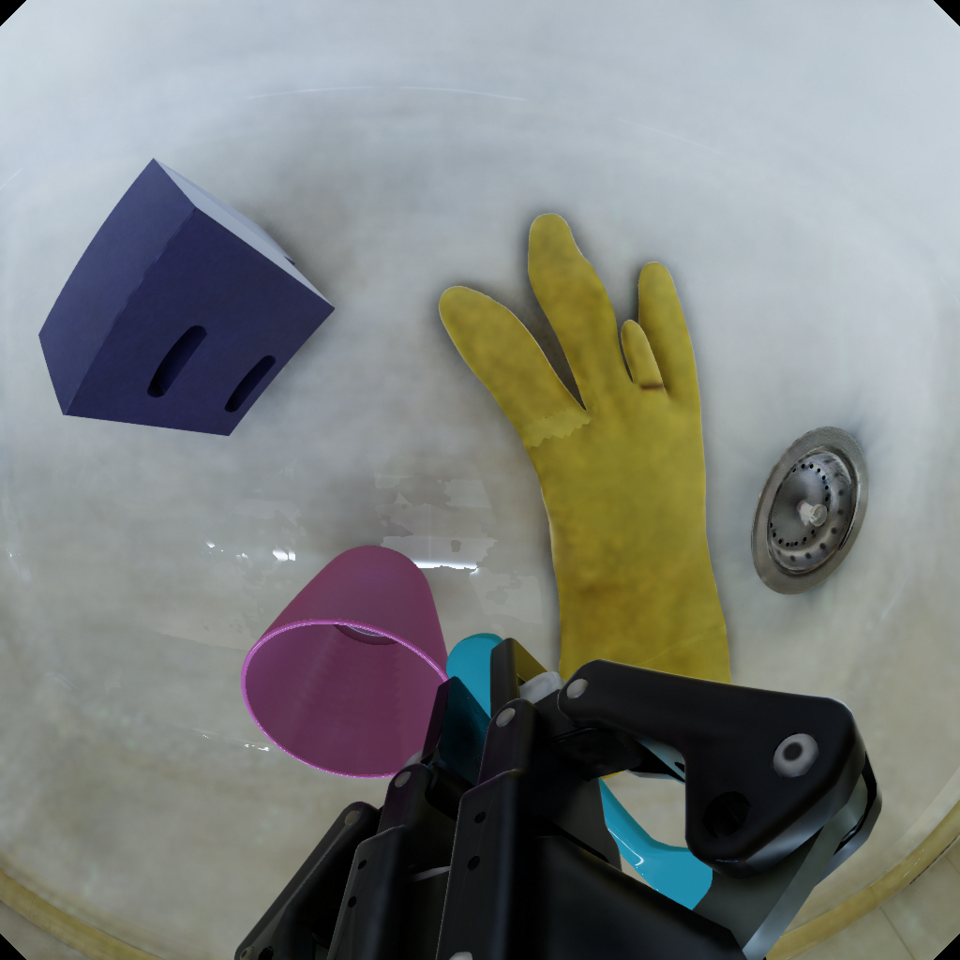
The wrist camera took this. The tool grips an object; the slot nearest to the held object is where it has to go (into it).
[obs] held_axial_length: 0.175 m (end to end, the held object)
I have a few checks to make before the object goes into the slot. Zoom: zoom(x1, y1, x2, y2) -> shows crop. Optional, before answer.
zoom(190, 280, 680, 770)
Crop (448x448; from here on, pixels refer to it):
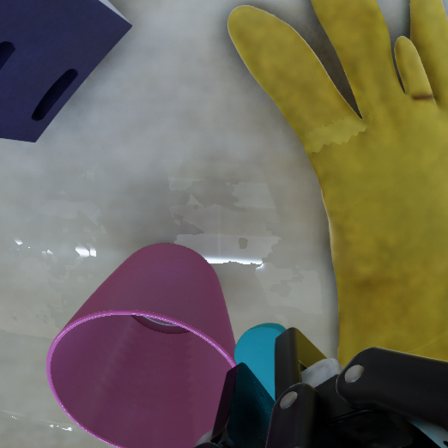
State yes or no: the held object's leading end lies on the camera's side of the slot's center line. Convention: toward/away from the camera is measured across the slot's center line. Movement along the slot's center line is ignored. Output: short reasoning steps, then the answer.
Leading end at (247, 330), slot at (53, 94)
Gap along the axis ≈ 114.9 mm
Pushed straight in, it lands at (54, 104)
Its miss has a component of 8.6 px away from the camera
Scale that way ≈ 1.37 px/mm
Offset = 8.6 / 1.37 = 6.3 mm
=> No
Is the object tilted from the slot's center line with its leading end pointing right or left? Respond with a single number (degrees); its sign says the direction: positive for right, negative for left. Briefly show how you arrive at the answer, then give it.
Leading end at (247, 330)
10 mm back along its center line: (264, 352)
If it were straight, that would be at (267, 350)
The difference has a component of 3.5 px left
At about 2.85 px/mm, that's 3.5 / 2.85 = 1.2 mm
Its rear end leans asin(1.2 / 10) = 7° that way, so its leading end points right
=> 7
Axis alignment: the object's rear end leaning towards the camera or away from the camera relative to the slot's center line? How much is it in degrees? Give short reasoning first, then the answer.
If it were straight, the object would be seen about 96° from end-on
It's seen about 89° from end-on
Its rear end leans 96 - 89 = 7° towards the camera, so its leading end points away from the camera
=> Towards, 7 deg
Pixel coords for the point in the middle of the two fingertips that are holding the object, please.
(277, 367)
